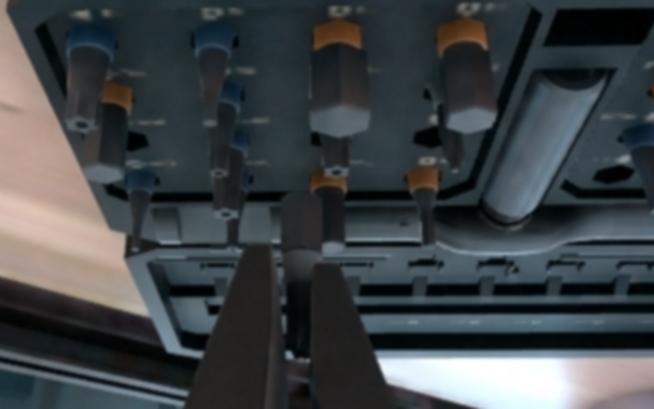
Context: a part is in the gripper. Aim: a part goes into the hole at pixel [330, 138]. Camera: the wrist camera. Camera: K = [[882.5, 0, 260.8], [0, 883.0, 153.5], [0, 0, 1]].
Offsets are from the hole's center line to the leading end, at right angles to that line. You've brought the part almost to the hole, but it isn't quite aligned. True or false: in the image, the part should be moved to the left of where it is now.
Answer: False
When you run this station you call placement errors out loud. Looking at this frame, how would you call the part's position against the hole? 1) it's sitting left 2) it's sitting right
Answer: 1
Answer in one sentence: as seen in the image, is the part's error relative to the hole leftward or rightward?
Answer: Its error is leftward.
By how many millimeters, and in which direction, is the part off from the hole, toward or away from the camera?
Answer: 9.1 mm toward the camera
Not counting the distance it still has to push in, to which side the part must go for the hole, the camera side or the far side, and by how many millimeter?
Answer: To the far side, 9.1 mm.
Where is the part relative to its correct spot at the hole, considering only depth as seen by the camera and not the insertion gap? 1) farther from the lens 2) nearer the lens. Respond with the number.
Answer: 2
